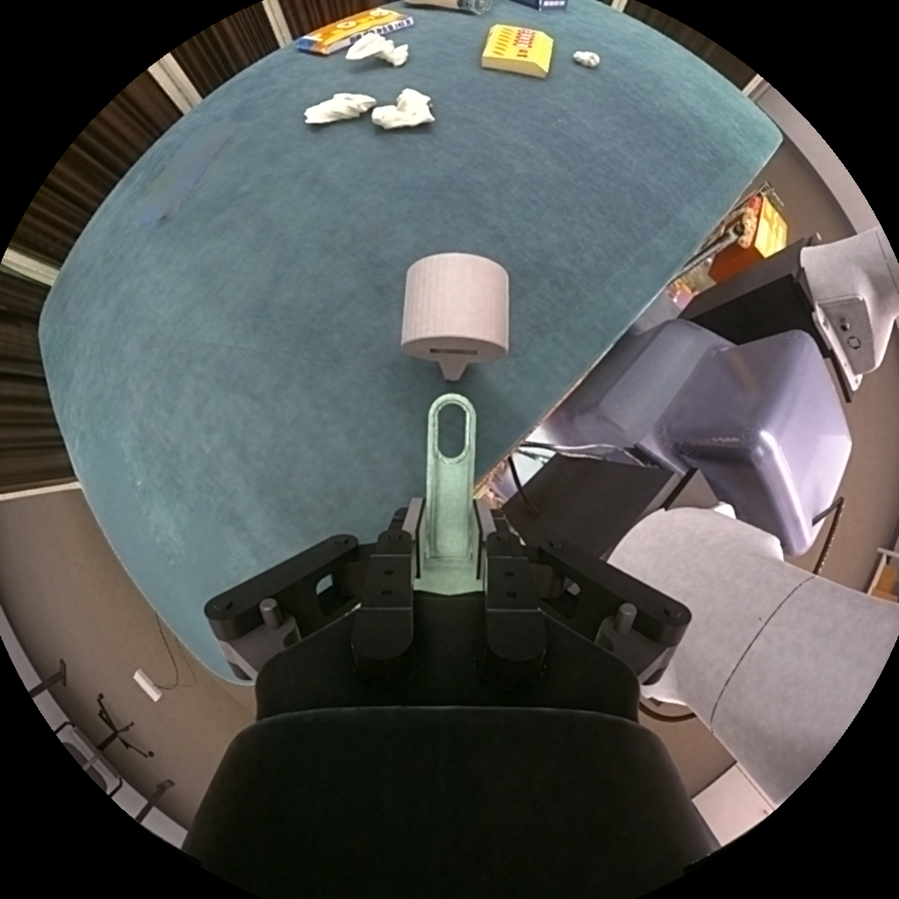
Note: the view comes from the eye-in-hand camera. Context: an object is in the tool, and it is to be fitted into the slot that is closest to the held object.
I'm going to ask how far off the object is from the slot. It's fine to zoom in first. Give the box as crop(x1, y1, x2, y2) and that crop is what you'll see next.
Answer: crop(340, 320, 610, 590)
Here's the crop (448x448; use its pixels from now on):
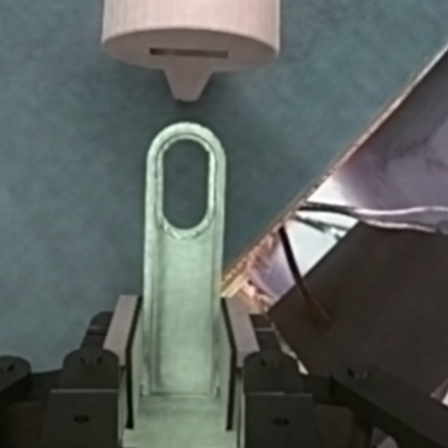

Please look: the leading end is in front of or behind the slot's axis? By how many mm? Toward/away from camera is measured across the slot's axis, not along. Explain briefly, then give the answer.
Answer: Leading end at (187, 123), slot at (190, 53)
Gap along the axis ≈ 20.4 mm
Pushed straight in, it lands at (190, 47)
Its miss has a component of 5.5 px toward the viewer
Scale that way ≈ 0.92 px/mm
Offset = 5.5 / 0.92 = 6.0 mm
Answer: In front, 6.0 mm

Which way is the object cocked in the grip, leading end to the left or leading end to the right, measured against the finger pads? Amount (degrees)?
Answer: Right, 1°

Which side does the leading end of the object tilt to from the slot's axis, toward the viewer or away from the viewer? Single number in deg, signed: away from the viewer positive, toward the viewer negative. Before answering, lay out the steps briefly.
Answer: If it were straight, the object would be seen about 83° from end-on
It's seen about 93° from end-on
Its back end leans 93 - 83 = 10° away from the viewer, so its leading end points toward the viewer
Answer: -10

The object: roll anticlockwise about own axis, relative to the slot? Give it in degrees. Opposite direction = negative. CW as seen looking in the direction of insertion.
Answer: 0
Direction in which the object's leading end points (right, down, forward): [0.03, -0.98, -0.22]
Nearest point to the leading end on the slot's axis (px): (186, 125)
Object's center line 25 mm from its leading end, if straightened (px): (183, 219)
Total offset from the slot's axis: 6.0 mm
